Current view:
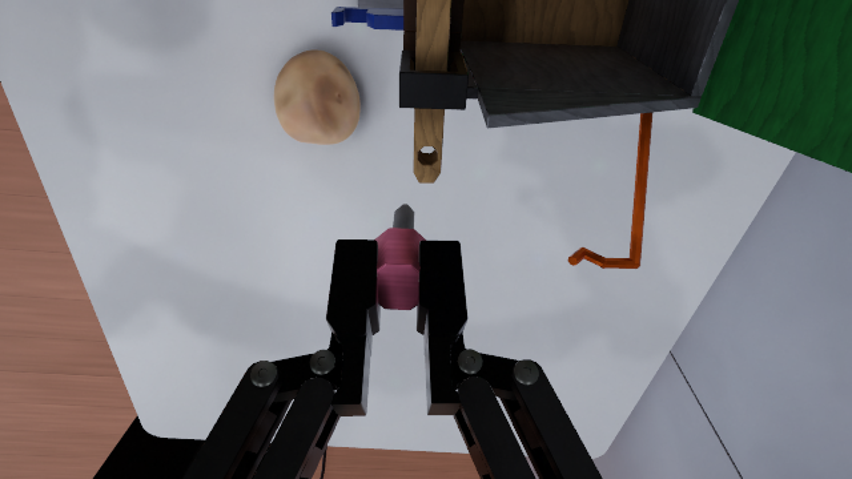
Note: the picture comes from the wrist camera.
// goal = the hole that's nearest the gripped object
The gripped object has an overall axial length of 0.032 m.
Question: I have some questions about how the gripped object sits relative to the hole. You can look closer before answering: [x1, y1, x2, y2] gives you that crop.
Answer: [330, 70, 550, 290]
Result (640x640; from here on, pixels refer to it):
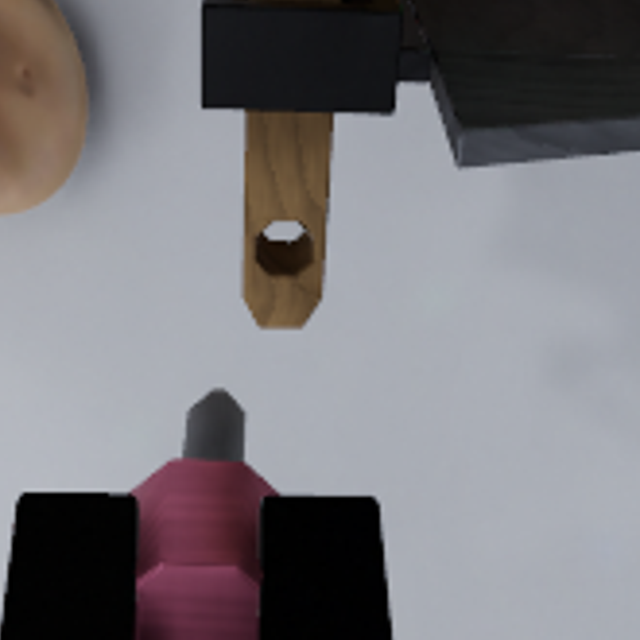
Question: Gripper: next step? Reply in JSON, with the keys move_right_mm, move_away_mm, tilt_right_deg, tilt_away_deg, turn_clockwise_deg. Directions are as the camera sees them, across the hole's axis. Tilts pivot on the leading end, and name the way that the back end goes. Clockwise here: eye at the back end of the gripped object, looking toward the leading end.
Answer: {"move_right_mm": 6.4, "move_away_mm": 0.7, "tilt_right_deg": 1, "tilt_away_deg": 1, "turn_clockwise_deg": 0}
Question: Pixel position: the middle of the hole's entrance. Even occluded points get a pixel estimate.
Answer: (284, 248)
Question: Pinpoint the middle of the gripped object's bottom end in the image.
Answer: (218, 397)
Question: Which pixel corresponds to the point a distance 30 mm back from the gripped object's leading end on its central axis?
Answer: (199, 617)
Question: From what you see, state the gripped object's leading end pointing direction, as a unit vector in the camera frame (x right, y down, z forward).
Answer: [0.01, -0.57, 0.82]
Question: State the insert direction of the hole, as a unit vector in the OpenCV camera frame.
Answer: [-0.01, -0.58, 0.81]
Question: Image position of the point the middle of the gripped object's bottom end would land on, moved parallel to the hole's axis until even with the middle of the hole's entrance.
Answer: (225, 242)
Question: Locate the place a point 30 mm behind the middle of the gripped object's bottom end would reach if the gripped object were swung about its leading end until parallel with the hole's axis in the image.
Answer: (209, 620)
